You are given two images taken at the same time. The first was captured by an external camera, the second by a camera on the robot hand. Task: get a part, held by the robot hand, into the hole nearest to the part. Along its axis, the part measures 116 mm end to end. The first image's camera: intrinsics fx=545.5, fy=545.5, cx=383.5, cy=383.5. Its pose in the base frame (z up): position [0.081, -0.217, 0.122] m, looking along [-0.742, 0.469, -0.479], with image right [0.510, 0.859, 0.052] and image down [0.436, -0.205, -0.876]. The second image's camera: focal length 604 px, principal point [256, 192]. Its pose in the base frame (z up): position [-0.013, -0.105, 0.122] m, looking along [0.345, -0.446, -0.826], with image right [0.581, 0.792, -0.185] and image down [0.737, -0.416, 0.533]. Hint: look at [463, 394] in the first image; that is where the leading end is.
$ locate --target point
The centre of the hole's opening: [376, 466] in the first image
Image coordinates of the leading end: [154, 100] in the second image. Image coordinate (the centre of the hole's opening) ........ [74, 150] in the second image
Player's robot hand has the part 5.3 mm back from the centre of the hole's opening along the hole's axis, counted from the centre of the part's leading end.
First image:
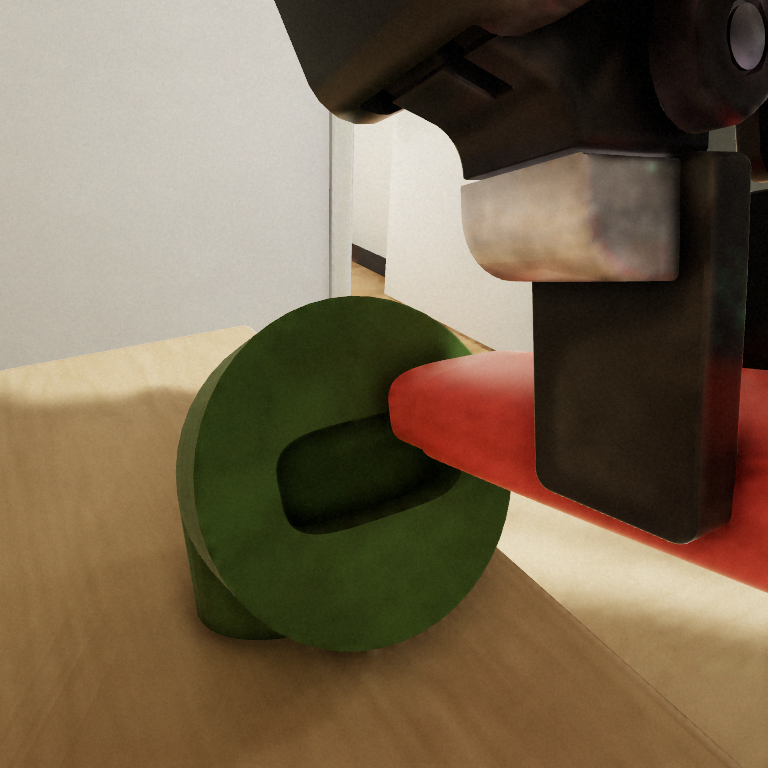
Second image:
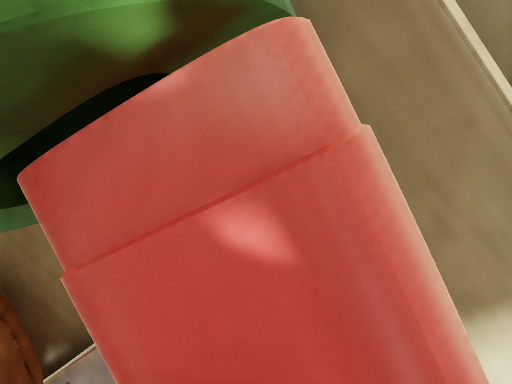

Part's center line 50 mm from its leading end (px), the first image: [654, 437]
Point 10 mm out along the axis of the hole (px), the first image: [398, 467]
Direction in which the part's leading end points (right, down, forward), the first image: [-0.46, -0.12, 0.88]
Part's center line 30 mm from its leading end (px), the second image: [267, 323]
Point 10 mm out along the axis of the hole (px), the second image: [97, 210]
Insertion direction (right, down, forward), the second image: [-0.39, -0.91, 0.16]
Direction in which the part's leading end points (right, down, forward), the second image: [-0.45, -0.89, -0.06]
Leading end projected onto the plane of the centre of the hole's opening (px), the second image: [138, 61]
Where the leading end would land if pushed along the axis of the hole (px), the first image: [450, 396]
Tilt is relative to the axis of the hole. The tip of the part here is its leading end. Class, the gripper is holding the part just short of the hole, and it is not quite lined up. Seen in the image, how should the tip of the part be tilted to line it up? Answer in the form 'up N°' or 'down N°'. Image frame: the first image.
down 13°
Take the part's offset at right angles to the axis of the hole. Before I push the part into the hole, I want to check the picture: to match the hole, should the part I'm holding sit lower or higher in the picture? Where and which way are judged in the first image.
lower
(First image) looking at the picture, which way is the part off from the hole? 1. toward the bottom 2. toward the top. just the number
2
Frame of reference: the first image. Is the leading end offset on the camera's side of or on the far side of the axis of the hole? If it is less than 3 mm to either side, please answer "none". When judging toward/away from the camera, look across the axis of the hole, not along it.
Far side
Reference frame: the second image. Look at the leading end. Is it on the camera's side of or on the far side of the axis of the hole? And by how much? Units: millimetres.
Camera's side, 23.0 mm
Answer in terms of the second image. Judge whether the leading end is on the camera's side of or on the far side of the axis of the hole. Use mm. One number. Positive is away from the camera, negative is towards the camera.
-23.0
